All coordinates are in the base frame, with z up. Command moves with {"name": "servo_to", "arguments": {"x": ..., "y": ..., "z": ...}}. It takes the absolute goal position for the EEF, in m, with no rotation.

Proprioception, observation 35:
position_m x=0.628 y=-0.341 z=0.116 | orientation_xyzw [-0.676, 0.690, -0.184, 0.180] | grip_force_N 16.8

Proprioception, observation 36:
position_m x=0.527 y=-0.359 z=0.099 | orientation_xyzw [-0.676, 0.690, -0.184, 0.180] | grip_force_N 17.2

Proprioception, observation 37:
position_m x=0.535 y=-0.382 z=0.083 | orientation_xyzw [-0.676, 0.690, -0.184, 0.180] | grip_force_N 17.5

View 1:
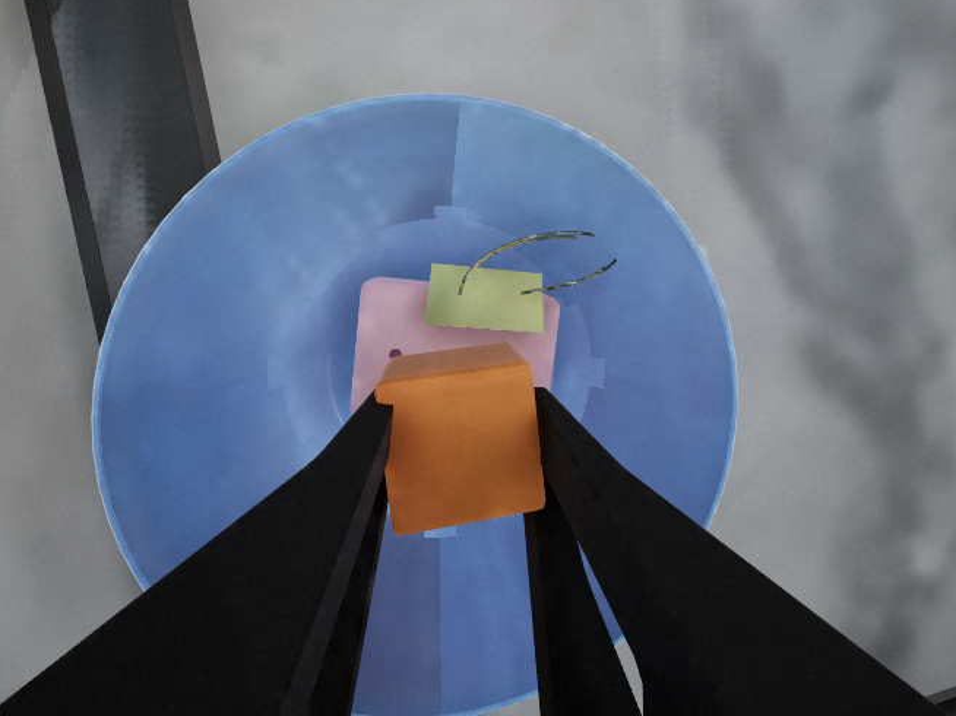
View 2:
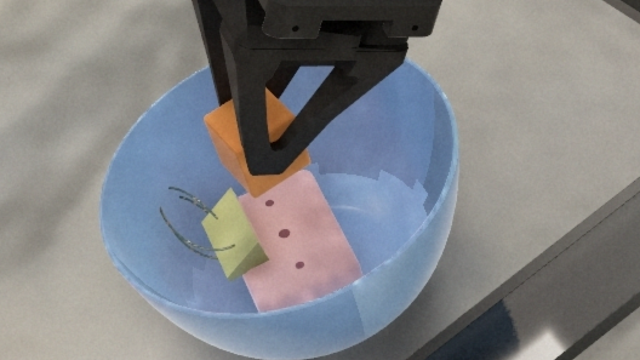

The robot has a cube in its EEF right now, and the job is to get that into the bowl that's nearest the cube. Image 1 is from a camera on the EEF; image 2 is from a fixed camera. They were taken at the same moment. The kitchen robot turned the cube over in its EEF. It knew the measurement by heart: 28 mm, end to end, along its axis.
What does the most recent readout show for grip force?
17.5 N

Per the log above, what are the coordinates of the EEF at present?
x=0.535 y=-0.382 z=0.083

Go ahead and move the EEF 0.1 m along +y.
{"name": "servo_to", "arguments": {"x": 0.535, "y": -0.282, "z": 0.083}}
